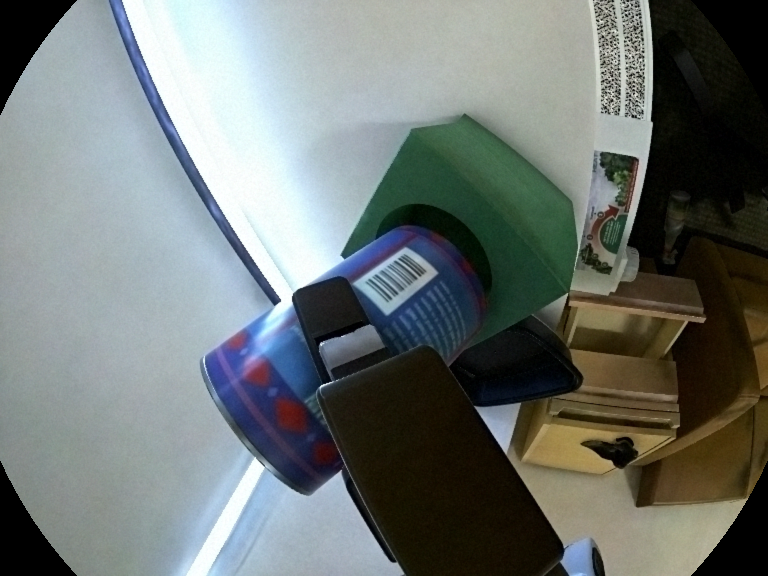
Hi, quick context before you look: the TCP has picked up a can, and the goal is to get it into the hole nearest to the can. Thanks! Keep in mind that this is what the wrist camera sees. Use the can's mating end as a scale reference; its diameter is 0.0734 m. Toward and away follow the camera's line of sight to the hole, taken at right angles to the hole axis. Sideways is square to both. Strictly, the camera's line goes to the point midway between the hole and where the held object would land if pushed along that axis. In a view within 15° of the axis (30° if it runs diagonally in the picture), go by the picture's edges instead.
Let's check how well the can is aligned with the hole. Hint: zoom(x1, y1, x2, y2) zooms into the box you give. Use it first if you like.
zoom(140, 120, 590, 570)
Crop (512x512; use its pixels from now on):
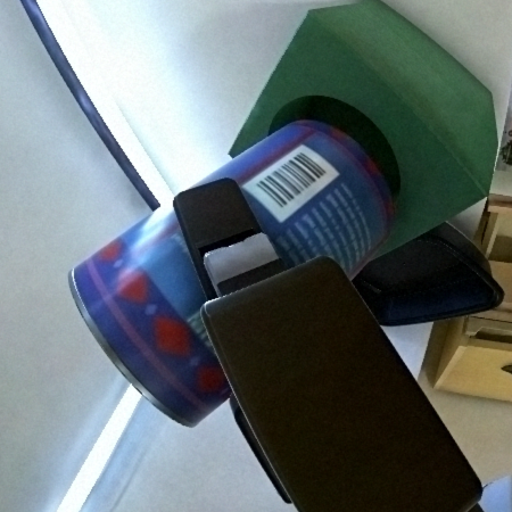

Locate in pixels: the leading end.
(330, 188)

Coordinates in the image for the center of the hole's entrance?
(327, 169)

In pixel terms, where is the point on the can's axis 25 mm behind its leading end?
(294, 218)

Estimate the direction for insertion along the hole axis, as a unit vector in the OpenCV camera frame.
[0.61, -0.50, 0.61]

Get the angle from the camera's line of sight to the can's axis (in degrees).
55.0

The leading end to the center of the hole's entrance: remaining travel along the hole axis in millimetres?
8 mm

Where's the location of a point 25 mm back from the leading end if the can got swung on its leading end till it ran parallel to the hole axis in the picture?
(301, 217)

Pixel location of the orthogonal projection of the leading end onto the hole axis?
(319, 177)

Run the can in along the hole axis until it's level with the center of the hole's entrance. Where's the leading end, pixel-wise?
(338, 180)

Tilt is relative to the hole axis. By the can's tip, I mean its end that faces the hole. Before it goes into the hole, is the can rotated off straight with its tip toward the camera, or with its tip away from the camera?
It's rotated with its tip toward the camera.

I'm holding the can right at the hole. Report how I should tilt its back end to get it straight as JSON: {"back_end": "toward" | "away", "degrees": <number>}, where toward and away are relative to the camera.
{"back_end": "toward", "degrees": 9.9}

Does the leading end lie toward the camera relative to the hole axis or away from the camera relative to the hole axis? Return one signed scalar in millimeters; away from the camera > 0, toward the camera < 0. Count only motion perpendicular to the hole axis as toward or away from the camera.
0
